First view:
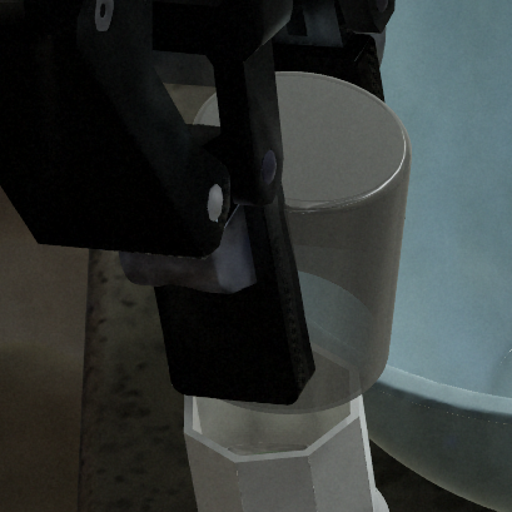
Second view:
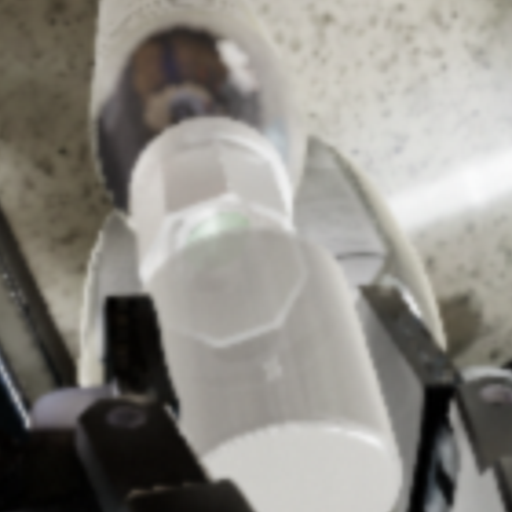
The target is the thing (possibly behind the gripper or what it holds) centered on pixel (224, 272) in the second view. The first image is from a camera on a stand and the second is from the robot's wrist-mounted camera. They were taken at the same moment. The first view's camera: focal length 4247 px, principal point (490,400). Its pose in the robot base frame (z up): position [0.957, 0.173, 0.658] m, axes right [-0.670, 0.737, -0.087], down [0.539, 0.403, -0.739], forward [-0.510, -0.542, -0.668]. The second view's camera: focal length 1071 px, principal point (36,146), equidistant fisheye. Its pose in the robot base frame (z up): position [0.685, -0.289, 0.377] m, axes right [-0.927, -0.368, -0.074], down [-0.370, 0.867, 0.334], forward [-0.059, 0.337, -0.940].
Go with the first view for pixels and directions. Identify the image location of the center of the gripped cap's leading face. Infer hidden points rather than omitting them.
(276,337)
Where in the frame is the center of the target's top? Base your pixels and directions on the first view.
(270,399)
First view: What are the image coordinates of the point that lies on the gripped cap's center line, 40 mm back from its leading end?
(302,140)
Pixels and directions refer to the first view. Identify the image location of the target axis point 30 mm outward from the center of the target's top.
(247,256)
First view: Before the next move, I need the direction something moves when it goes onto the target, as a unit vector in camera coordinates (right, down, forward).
[0.09, 0.74, 0.67]
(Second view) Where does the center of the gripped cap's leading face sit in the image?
(242,313)
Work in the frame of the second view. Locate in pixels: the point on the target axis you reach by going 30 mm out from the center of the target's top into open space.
(241,361)
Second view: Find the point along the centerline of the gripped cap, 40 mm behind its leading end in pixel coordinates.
(285,499)
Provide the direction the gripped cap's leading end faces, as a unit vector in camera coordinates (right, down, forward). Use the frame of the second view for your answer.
[0.00, -0.52, 0.85]
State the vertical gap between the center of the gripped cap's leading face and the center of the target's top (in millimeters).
12 mm
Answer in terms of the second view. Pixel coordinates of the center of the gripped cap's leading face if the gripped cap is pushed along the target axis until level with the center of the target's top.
(235,281)
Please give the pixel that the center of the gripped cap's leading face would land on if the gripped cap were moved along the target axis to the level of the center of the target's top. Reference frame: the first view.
(285,393)
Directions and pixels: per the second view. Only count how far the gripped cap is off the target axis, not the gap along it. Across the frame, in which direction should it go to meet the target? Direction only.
left
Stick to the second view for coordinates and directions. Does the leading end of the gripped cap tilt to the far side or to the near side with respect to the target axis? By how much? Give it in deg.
near side, 13°
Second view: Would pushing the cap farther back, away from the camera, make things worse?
Yes
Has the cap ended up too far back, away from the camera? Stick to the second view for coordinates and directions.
Yes
